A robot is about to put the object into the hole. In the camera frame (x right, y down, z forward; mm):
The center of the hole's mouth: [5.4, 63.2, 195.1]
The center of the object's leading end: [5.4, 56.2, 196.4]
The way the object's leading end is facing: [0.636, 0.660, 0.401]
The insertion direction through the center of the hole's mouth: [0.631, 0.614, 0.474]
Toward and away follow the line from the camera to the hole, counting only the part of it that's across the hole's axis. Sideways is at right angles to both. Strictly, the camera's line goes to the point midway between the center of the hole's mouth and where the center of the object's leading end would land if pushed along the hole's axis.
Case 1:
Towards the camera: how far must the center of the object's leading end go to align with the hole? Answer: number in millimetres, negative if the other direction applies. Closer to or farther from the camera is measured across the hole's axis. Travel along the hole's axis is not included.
2.1

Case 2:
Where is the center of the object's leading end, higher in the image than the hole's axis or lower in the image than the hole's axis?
Higher

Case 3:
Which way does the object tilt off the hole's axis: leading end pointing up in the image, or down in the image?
Down

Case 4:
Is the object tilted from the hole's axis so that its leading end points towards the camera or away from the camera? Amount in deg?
Towards, 4.0°
